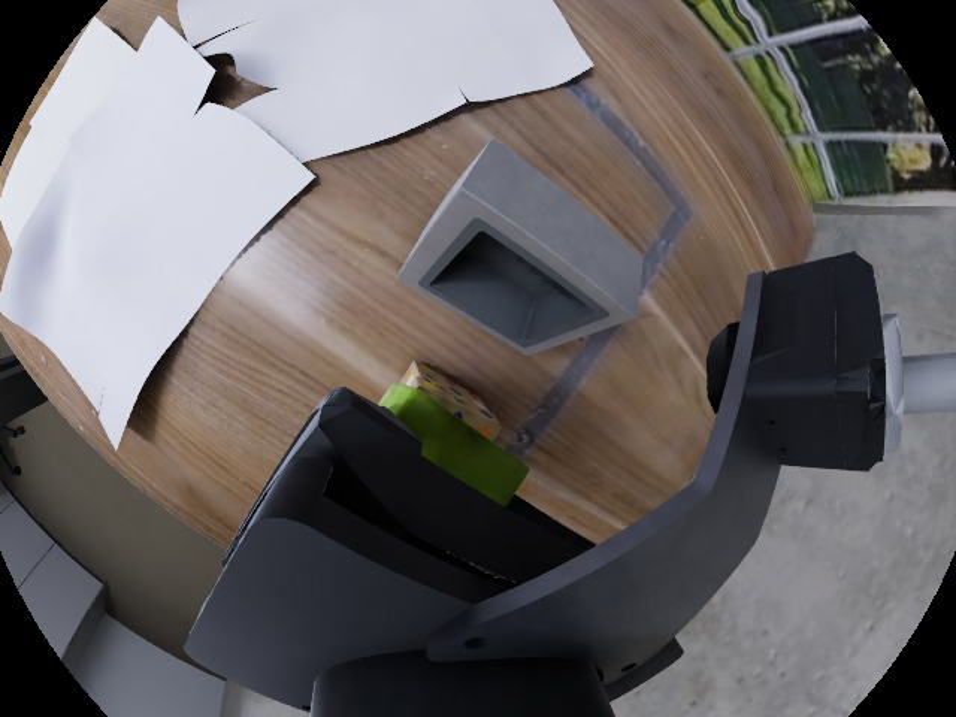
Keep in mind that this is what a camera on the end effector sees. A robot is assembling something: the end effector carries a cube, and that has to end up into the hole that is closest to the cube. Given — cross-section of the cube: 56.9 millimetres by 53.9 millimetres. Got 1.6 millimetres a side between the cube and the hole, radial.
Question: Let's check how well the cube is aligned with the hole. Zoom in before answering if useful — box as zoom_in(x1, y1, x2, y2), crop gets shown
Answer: zoom_in(340, 90, 710, 460)
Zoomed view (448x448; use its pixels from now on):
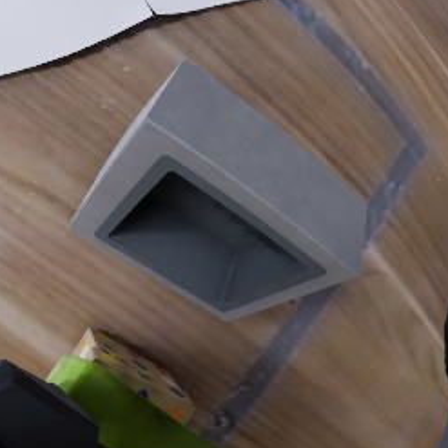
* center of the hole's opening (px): [200, 250]
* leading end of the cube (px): [140, 400]
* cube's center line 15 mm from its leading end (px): [116, 435]
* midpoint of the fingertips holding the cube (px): [113, 446]
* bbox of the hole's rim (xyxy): [106, 169, 310, 305]
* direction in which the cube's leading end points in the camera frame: [0.55, -0.80, 0.24]
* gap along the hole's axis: 58.2 mm
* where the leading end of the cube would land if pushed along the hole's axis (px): [192, 268]
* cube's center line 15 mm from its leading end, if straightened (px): [125, 439]

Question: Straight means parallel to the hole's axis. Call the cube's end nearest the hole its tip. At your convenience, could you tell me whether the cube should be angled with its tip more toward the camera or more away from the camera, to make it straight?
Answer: Away

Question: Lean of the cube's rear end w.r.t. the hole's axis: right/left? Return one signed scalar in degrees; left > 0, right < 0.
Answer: 13

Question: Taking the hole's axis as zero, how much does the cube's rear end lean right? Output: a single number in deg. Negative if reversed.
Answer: -13

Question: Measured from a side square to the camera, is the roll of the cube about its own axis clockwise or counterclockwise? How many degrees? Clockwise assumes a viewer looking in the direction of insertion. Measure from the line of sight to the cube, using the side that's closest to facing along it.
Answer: clockwise, 20°

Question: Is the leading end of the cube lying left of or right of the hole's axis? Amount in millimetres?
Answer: left, 0.7 mm

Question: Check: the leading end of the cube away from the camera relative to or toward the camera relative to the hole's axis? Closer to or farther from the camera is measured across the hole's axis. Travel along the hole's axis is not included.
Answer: away

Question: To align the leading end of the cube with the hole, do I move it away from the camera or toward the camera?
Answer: toward
